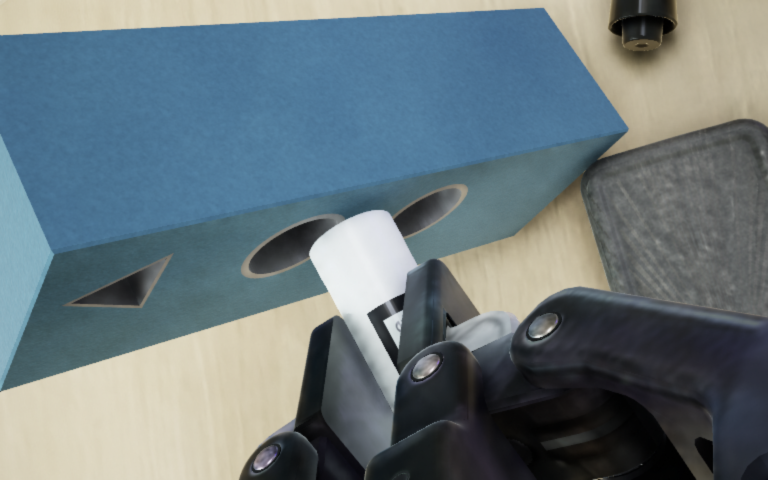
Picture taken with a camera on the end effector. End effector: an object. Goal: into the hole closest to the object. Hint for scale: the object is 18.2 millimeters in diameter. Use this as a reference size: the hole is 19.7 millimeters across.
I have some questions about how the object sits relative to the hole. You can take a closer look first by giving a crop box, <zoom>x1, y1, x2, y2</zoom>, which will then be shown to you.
<zoom>170, 110, 460, 400</zoom>
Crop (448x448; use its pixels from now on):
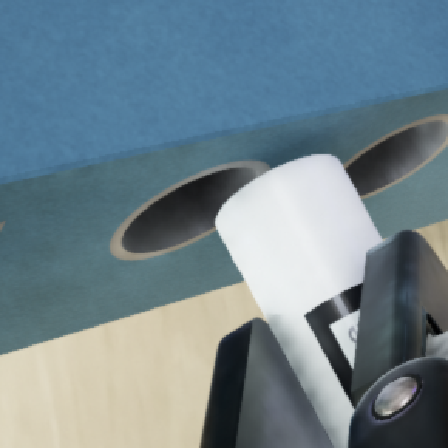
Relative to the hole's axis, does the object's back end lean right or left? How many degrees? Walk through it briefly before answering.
Leading end at (276, 191)
10 mm back along its center line: (312, 257)
If it were straight, that would be at (313, 256)
The difference has a component of 1.2 px left
At about 7.85 px/mm, that's 1.2 / 7.85 = 0.2 mm
Its back end leans asin(0.2 / 10) = 1° that way, so its leading end points right
=> Left, 1°
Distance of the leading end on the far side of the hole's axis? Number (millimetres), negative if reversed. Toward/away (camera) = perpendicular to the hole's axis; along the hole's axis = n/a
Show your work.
Leading end at (276, 191), hole at (191, 211)
Gap along the axis ≈ 2.3 mm
Pushed straight in, it lands at (268, 177)
Its miss has a component of 6.7 px away from the camera
Scale that way ≈ 2.58 px/mm
Offset = 6.7 / 2.58 = 2.6 mm
=> 2.6
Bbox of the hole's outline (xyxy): [121, 167, 260, 253]
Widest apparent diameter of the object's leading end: 140 px
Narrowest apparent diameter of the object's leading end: 45 px
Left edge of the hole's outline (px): (123, 248)
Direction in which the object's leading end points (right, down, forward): [-0.46, -0.84, 0.30]
